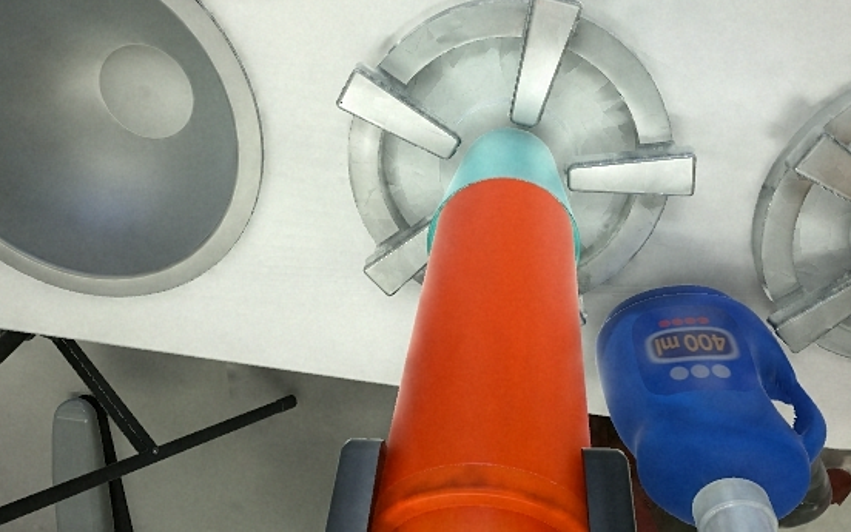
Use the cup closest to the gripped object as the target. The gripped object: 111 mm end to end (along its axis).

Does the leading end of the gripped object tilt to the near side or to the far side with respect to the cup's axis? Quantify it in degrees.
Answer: 9° to the near side
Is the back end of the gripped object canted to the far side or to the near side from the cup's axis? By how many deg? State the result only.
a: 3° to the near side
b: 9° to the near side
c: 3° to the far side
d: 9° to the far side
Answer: d
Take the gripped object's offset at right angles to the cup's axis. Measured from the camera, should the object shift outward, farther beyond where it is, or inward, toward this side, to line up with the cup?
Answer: Outward
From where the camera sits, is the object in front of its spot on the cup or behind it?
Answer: in front
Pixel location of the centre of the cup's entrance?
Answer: [503, 248]
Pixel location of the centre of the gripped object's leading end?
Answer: [504, 235]
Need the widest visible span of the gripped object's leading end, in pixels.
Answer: 137
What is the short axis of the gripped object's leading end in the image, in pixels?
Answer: 111
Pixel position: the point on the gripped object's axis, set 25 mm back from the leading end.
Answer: [499, 299]
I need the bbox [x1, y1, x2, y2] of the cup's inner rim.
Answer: [430, 180, 576, 311]
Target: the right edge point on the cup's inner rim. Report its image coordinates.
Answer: [577, 254]
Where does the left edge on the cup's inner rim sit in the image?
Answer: [429, 243]
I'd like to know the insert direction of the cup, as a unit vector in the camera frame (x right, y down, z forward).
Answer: [0.07, -0.42, 0.90]
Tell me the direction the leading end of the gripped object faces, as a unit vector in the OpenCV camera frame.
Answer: [0.08, -0.56, 0.83]
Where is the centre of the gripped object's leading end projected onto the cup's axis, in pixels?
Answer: [499, 305]
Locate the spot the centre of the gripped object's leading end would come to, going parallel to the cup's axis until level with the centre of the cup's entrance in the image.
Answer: [507, 186]
